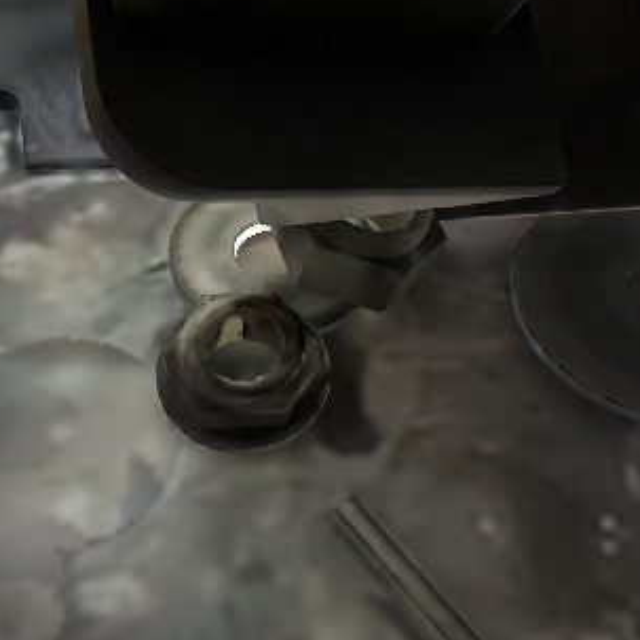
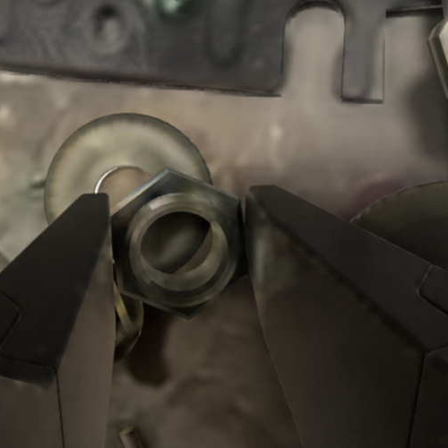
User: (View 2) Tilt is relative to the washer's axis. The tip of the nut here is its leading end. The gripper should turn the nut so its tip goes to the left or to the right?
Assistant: So the tip goes to the right.
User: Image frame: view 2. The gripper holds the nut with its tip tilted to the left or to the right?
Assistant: The tip is tilted to the left.
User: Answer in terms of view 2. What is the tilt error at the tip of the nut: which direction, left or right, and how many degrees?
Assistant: Left, 11°
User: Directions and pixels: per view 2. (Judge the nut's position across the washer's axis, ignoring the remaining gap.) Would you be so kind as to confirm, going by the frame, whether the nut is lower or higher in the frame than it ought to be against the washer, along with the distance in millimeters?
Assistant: Lower, 5 mm
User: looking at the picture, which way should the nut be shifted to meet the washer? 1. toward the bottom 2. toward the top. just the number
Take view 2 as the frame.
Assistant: 2
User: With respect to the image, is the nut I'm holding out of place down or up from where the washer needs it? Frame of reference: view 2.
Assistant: down
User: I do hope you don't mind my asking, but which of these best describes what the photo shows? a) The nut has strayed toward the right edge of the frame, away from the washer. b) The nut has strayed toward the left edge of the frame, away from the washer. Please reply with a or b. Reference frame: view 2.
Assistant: a
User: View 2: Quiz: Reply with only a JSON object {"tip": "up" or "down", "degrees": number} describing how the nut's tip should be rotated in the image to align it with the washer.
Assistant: {"tip": "down", "degrees": 3}
